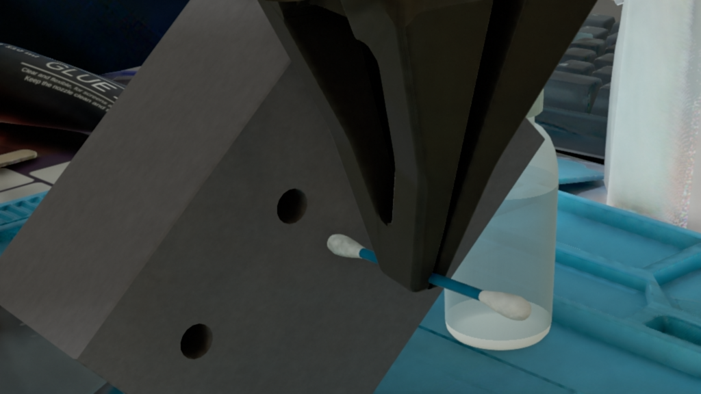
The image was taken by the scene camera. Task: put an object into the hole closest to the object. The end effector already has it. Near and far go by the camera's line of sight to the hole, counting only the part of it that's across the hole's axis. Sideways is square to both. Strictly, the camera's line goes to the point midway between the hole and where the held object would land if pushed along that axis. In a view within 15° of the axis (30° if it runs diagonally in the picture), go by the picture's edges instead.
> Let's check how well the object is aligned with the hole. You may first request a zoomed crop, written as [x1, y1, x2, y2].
[170, 80, 450, 360]
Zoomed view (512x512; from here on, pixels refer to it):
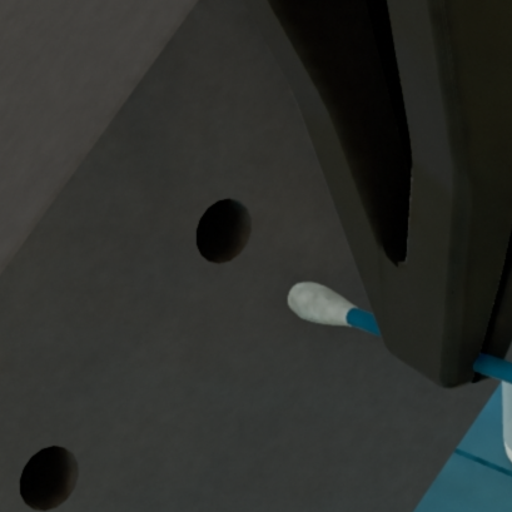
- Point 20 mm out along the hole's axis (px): [311, 272]
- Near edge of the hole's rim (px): [199, 219]
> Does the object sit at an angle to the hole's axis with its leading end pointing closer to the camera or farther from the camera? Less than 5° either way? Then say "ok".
Farther
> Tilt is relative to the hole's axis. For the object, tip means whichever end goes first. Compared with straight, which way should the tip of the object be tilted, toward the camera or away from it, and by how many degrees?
Toward the camera, 10°
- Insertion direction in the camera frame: [-0.60, -0.26, 0.76]
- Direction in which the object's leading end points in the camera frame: [-0.50, -0.15, 0.85]
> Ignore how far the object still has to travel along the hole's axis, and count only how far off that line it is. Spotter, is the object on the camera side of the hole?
Yes
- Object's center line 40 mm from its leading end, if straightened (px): [499, 393]
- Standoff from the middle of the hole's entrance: 26.8 mm
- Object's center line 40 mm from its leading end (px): [466, 357]
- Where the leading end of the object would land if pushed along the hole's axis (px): [178, 239]
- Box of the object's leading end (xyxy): [282, 280, 310, 311]
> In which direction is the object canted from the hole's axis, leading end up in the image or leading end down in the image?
Down
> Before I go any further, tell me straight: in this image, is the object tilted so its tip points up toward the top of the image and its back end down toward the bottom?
No
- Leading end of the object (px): [296, 296]
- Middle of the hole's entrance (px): [223, 231]
